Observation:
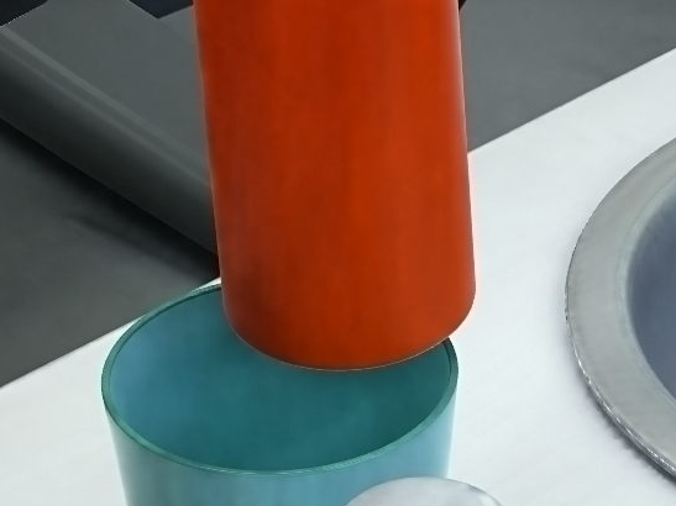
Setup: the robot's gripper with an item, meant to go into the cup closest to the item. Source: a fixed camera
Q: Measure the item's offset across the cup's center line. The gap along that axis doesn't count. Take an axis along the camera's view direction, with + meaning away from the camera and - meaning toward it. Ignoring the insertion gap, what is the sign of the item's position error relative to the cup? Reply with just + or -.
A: +
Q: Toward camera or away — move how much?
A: 10.9 mm toward the camera.
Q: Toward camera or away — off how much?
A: 10.9 mm away from the camera.
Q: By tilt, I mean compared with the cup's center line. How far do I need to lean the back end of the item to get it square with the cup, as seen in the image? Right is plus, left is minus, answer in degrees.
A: 2°
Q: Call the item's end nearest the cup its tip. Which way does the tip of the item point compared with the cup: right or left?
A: Right
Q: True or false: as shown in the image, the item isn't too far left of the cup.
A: True
